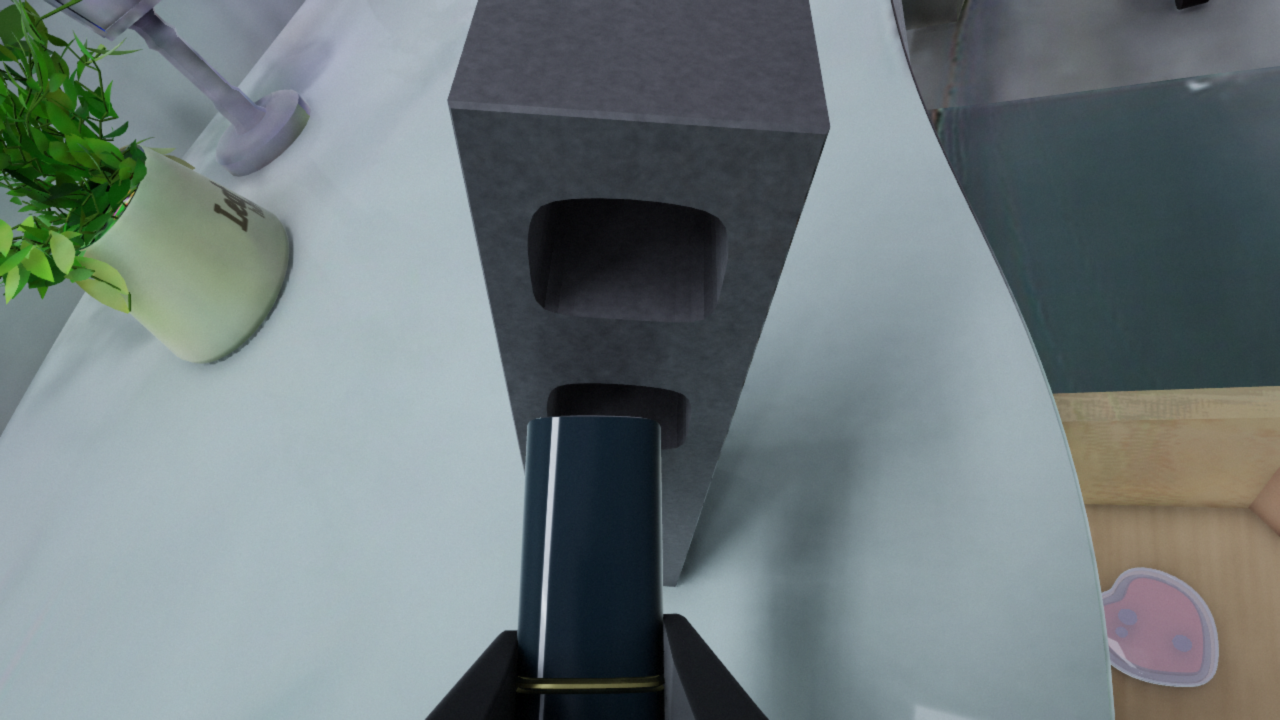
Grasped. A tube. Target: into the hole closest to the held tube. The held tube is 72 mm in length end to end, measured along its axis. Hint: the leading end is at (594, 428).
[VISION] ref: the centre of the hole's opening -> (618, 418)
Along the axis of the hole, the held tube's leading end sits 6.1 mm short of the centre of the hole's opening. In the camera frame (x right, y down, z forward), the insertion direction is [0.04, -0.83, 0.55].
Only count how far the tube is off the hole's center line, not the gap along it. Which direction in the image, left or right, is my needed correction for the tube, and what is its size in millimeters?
Right, 3.9 mm
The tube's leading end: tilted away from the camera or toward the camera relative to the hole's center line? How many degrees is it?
toward, 14°
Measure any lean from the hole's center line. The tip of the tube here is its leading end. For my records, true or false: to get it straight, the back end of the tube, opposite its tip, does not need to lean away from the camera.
True
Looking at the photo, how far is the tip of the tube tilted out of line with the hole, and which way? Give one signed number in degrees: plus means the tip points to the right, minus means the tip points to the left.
-4°
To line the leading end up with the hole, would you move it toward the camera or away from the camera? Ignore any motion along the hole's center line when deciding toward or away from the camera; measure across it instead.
away
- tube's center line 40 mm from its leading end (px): (590, 702)
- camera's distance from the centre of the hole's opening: 12.3 cm
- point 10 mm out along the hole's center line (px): (615, 470)
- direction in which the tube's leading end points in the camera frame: [0.00, -0.95, 0.33]
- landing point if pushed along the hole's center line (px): (597, 396)
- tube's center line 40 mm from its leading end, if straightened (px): (571, 701)
